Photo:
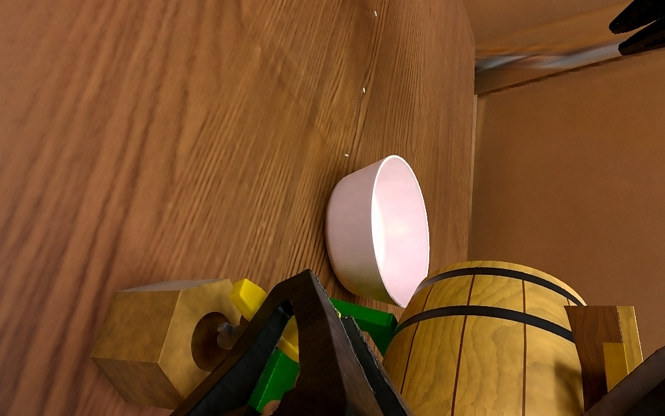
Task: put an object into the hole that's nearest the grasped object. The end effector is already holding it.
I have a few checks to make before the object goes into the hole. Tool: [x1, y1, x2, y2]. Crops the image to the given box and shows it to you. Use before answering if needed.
[150, 250, 300, 400]
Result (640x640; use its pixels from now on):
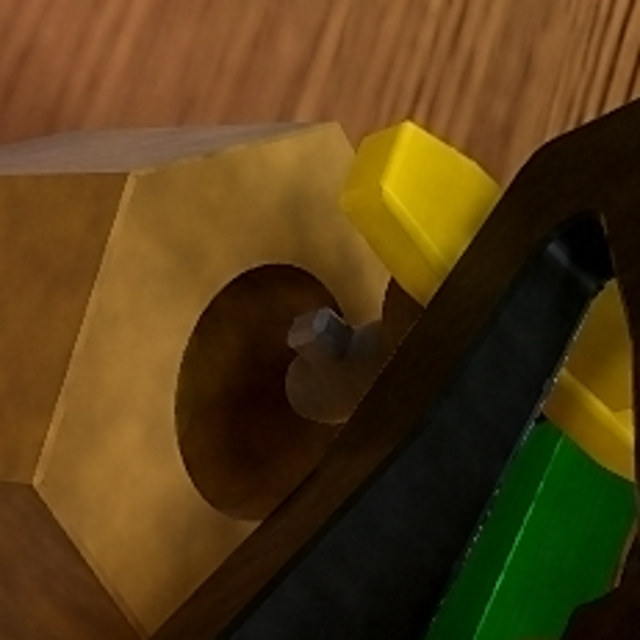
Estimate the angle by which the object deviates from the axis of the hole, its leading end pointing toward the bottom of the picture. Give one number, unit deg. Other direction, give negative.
14
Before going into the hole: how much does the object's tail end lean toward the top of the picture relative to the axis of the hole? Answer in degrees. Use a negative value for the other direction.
14
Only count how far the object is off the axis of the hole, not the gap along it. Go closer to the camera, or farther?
Closer.
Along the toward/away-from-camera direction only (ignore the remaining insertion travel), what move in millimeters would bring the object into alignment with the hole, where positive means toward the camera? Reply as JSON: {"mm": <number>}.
{"mm": 1.5}
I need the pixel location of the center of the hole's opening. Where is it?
[269, 390]
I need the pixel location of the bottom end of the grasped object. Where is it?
[305, 387]
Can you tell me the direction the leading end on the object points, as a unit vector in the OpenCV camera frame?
[-0.83, 0.35, 0.44]
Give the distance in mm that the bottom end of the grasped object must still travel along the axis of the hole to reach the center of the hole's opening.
3.2 mm
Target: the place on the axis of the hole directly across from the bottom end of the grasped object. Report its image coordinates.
[294, 391]
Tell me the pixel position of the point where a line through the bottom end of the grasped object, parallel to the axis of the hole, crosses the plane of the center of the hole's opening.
[280, 386]
